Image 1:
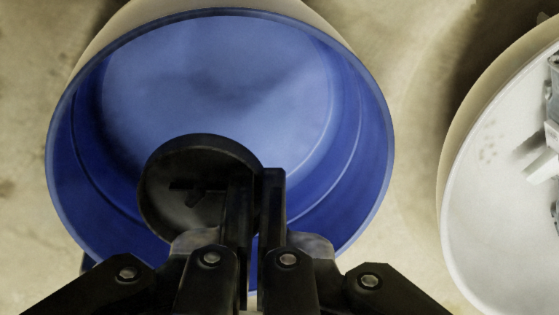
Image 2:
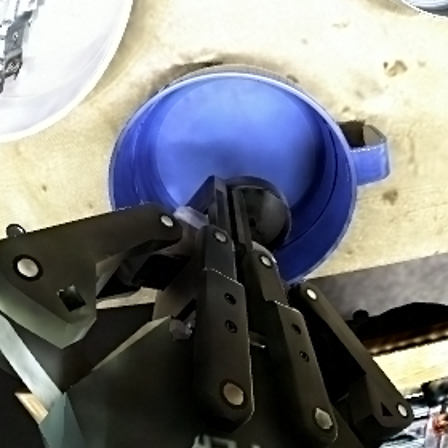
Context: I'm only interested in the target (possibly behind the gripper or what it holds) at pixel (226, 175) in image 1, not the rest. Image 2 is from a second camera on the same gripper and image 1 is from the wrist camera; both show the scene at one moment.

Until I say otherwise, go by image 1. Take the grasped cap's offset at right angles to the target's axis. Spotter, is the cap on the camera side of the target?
Yes
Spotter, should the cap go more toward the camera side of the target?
No
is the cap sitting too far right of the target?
no
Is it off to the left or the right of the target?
left
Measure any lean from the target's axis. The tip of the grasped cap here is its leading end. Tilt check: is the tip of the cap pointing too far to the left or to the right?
right
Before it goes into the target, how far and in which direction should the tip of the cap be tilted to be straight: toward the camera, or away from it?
2° toward the camera
